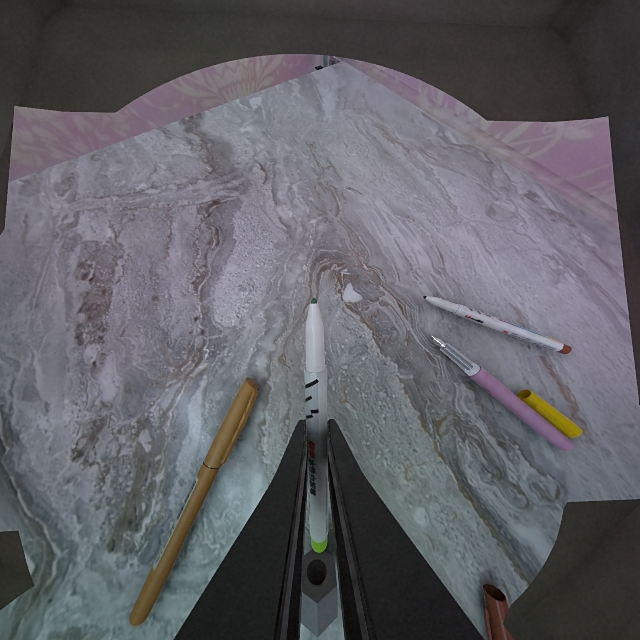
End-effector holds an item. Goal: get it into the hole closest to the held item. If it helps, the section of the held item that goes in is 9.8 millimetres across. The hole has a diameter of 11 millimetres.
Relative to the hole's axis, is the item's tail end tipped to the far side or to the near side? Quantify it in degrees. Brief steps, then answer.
Leading end at (319, 542)
50 mm back along its center line: (317, 462)
If it were straight, that would be at (318, 446)
The difference has a component of 13.7 px to the near side
At about 1.29 px/mm, that's 13.7 / 1.29 = 10.6 mm
Its tail end leans asin(10.6 / 50) = 12° that way, so its leading end points to the far side
Final answer: near side, 12°
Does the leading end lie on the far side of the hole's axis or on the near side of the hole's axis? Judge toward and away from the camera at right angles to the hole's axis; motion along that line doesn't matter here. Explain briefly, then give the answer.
Leading end at (319, 542), hole at (316, 571)
Gap along the axis ≈ 18.3 mm
Pushed straight in, it lands at (319, 577)
Its miss has a component of 6.6 px to the near side
Scale that way ≈ 2.44 px/mm
Offset = 6.6 / 2.44 = 2.7 mm
Final answer: near side
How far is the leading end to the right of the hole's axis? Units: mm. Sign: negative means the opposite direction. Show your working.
Leading end at (319, 542), hole at (316, 571)
Gap along the axis ≈ 18.3 mm
Pushed straight in, it lands at (319, 577)
Its miss has a component of 2.9 px right
Scale that way ≈ 1.84 px/mm
Offset = 2.9 / 1.84 = 1.6 mm
Final answer: +1.6
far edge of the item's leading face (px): (319, 531)
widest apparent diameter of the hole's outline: 26 px
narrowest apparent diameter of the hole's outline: 20 px
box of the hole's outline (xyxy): [306, 559, 326, 585]
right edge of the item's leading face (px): (327, 541)
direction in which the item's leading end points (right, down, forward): [0.02, 0.99, 0.17]
